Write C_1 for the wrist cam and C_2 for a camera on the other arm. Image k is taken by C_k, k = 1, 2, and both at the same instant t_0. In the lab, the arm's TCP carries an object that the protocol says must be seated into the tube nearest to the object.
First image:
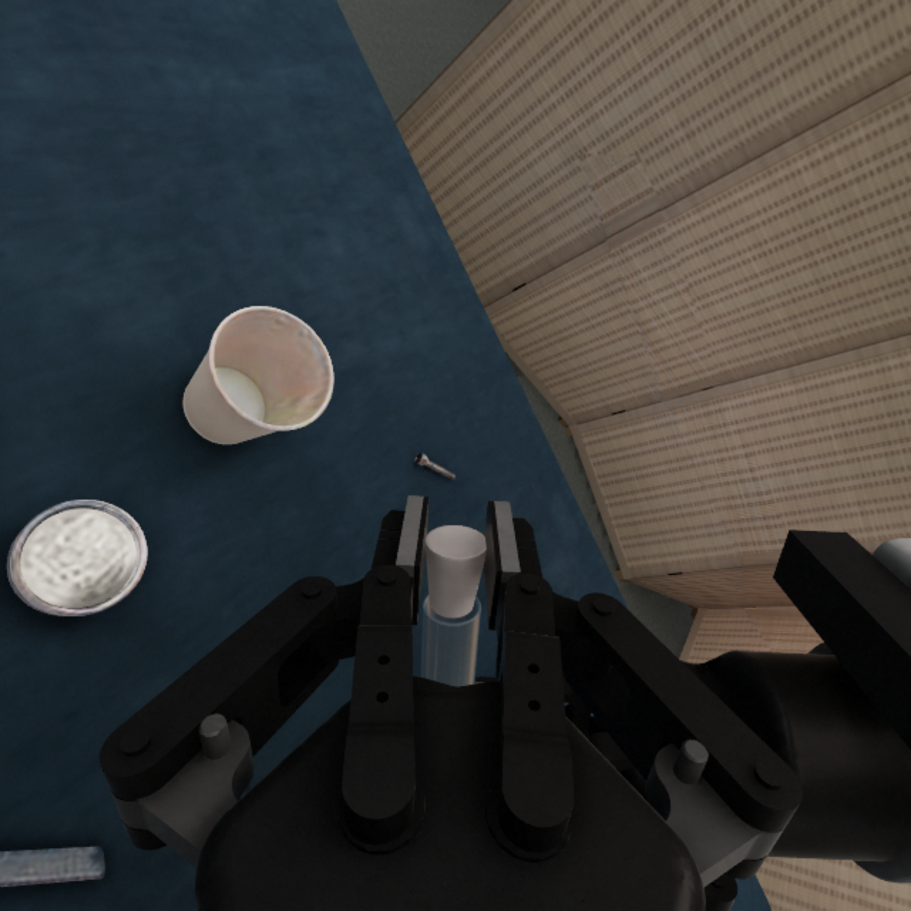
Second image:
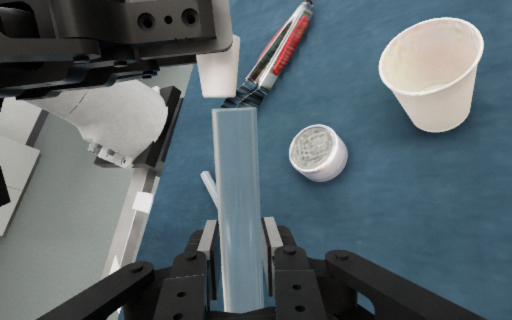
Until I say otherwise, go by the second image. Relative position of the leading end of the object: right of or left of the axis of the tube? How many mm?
left, 6.5 mm
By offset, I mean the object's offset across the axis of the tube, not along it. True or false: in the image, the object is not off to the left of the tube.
False
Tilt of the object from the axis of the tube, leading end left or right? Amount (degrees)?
left, 1°
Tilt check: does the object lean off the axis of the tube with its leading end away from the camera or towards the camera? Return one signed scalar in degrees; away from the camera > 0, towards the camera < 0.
1
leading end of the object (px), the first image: (451,604)
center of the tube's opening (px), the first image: (452,604)
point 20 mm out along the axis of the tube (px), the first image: (455,558)
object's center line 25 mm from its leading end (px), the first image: (456,543)
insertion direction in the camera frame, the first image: [-0.05, 0.90, 0.42]
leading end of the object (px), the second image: (219,97)
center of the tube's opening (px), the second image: (234,108)
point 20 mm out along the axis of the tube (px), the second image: (231,63)
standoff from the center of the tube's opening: 5.2 mm
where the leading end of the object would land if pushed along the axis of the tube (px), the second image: (220,108)
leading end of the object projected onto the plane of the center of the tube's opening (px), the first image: (450,616)
